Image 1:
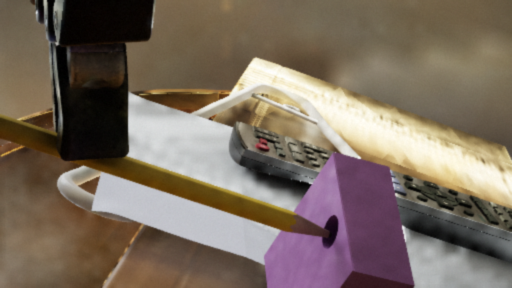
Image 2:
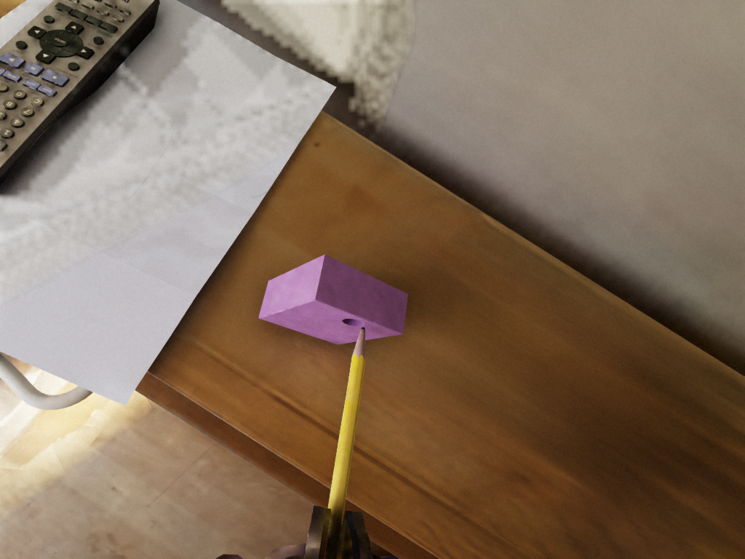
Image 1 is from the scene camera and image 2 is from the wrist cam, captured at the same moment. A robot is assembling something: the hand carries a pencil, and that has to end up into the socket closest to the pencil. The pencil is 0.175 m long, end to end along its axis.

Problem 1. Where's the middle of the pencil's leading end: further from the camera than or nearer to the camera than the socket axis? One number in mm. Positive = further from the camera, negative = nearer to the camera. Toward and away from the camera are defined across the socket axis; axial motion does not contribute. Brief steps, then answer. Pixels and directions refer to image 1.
Image 1: leading end at (331, 235), socket at (330, 232)
Image 2: leading end at (363, 327), socket at (353, 322)
Let g be the gap along the axis, d the offset away from image 1's camera, and s the offset downward in image 1
s ≈ 1.1 mm
In image 1 it looks -0.8 mm out along the axis: 0.91 g + 0.41 d = -0.8
In image 2 it looks 5.3 mm across the axis (right is positive): -0.99 d + 0.16 s = 5.3
Solving: g = 1.5 mm, d = -5.2 mm
=> -5.2
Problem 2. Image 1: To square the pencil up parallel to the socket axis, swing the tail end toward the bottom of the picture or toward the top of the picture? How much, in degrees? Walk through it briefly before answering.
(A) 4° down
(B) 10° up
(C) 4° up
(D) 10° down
Leading end at (331, 235)
50 mm back along its center line: (202, 193)
If it were straight, that would be at (199, 203)
The difference has a component of 9.8 px toward the top of the picture
At about 2.99 px/mm, that's 9.8 / 2.99 = 3.3 mm
Its tail end leans asin(3.3 / 50) = 4° that way, so its leading end points toward the bottom of the picture
=> A
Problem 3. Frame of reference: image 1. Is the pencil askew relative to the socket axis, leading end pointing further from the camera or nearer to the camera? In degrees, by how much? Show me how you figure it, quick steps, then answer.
Leading end at (331, 235)
50 mm back along its center line: (202, 193)
If it were straight, that would be at (199, 203)
The difference has a component of 0.7 px nearer to the camera
At about 0.93 px/mm, that's 0.7 / 0.93 = 0.8 mm
Its tail end leans asin(0.8 / 50) = 1° that way, so its leading end points further from the camera
=> Further, 1°
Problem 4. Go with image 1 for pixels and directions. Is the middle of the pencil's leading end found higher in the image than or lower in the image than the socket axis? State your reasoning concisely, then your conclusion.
Leading end at (331, 235), socket at (330, 232)
Gap along the axis ≈ 1.4 mm
Pushed straight in, it lands at (335, 236)
Its miss has a component of 3.2 px toward the bottom of the picture
Scale that way ≈ 2.86 px/mm
Offset = 3.2 / 2.86 = 1.1 mm
=> Lower
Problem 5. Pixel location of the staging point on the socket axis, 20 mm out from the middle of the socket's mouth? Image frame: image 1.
(279, 219)
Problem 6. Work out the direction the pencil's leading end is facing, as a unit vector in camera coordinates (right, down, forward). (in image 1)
[0.89, 0.31, 0.35]
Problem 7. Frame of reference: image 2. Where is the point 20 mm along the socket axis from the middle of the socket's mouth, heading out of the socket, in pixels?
(347, 360)
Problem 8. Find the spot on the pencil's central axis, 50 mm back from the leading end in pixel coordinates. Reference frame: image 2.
(347, 428)
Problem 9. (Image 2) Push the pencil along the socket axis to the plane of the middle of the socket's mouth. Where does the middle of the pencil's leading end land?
(363, 324)
